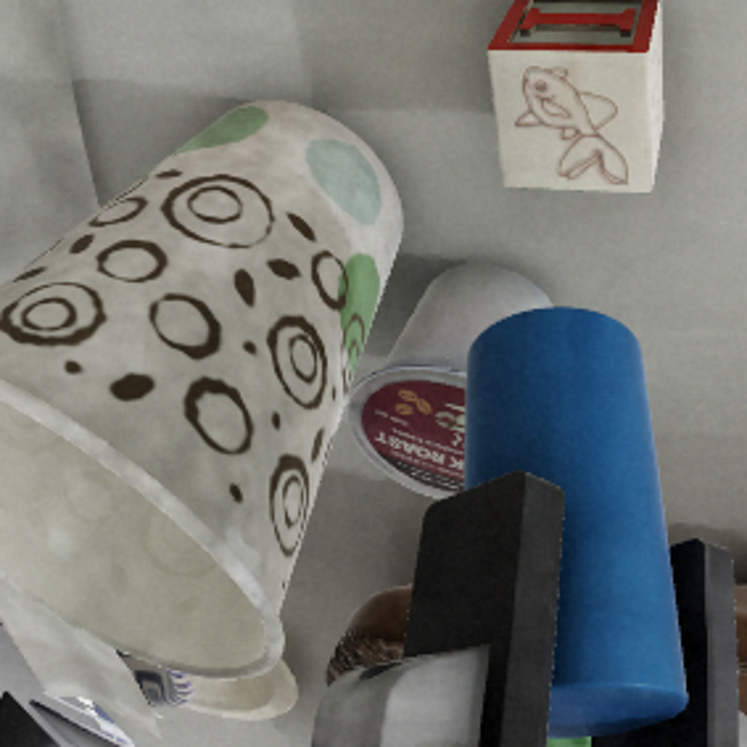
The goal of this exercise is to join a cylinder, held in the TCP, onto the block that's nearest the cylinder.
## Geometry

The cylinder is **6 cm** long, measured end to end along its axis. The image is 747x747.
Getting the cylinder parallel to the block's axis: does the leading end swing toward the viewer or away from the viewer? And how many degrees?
5° away
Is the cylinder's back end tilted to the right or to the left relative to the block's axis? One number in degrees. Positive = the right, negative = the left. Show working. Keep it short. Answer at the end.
Leading end at [554, 361]
50 mm back along its center line: [569, 647]
If it were straight, that would be at [483, 621]
The difference has a component of 92.9 px to the right
At about 7.65 px/mm, that's 92.9 / 7.65 = 12.1 mm
Its back end leans asin(12.1 / 50) = 14° that way, so its leading end points to the left
So: 14
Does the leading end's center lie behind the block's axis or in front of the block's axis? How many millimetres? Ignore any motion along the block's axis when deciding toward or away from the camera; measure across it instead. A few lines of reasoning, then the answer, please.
Leading end at [554, 361], block at [571, 123]
Gap along the axis ≈ 38.8 mm
Pushed straight on, it lands at [589, 224]
Its miss has a component of 91.8 px away from the viewer
Scale that way ≈ 4.27 px/mm
Offset = 91.8 / 4.27 = 21.5 mm
So: 21.5 mm behind
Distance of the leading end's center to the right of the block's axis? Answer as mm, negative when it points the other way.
8.6
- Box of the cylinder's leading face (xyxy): [466, 305, 642, 409]
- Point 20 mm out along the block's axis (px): [551, 183]
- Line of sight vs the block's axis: 32°
